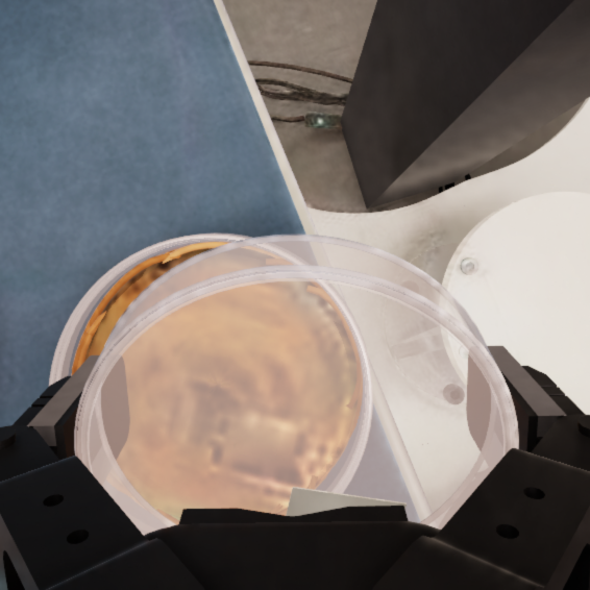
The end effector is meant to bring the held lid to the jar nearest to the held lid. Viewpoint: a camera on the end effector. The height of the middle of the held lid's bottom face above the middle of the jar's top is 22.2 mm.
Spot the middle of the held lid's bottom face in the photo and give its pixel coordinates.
[294, 418]

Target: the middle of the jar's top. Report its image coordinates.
[209, 396]

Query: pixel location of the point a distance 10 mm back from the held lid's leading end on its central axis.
[294, 451]

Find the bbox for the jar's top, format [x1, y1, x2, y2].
[46, 232, 374, 565]

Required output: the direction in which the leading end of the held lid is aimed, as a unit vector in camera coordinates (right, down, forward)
[0.02, -0.40, 0.92]

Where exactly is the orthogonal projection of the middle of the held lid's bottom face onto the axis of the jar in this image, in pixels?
[196, 415]

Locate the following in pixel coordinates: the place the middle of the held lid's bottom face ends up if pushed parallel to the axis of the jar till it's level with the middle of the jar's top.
[293, 399]

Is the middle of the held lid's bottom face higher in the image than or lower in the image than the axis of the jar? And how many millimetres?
lower, 0.6 mm

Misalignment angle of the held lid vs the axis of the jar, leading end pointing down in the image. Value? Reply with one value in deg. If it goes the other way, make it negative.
-27

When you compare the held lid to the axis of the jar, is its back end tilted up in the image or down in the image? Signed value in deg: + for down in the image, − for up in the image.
+27
